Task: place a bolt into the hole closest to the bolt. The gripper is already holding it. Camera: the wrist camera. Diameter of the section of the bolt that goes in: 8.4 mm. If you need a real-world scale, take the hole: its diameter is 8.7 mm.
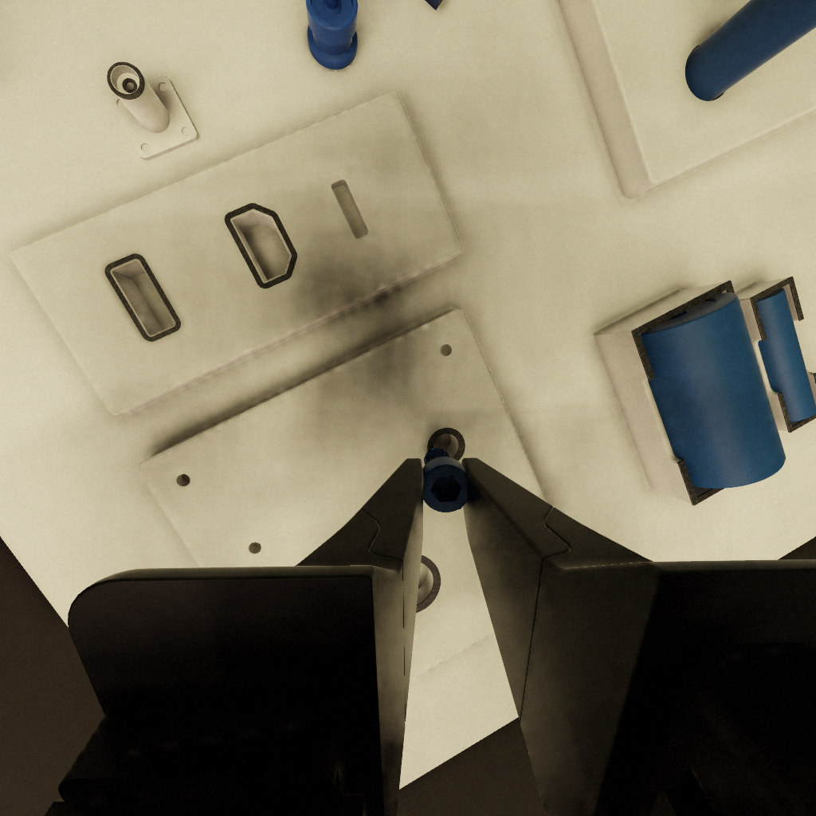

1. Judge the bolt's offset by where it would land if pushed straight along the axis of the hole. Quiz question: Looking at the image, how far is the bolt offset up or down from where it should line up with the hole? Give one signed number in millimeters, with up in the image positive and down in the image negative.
-3.3 mm

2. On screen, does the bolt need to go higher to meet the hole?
Yes

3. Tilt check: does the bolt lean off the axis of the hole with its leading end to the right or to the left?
right

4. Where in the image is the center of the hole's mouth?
(446, 446)

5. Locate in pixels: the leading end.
(436, 459)

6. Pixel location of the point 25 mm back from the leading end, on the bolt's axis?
(443, 483)

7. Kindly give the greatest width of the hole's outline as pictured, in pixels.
27 px

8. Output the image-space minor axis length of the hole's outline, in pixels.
25 px

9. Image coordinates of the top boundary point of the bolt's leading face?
(436, 447)

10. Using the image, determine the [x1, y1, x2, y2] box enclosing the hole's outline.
[433, 433, 458, 459]

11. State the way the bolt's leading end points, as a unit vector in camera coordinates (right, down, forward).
[0.00, -0.12, 0.99]

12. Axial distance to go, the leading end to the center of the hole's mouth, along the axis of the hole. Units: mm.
3.7 mm

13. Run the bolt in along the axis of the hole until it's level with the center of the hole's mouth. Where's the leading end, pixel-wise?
(434, 457)
